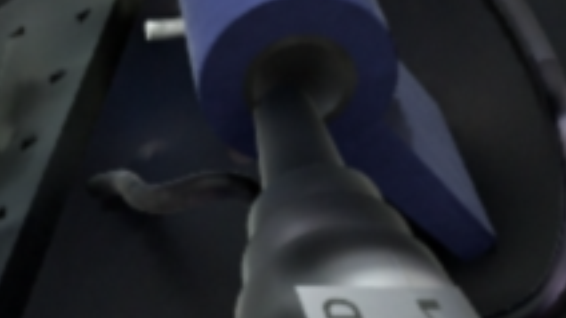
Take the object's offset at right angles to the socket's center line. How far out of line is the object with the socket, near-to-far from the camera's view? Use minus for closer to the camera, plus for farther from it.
+2.2 mm
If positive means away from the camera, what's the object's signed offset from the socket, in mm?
+2.2 mm
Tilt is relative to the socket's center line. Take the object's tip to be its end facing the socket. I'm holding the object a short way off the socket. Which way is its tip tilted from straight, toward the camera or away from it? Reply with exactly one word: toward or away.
away
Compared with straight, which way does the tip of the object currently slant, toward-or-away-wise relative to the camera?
Away from the camera
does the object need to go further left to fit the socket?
no
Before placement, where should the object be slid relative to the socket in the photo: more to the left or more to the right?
It should be slid more to the right.
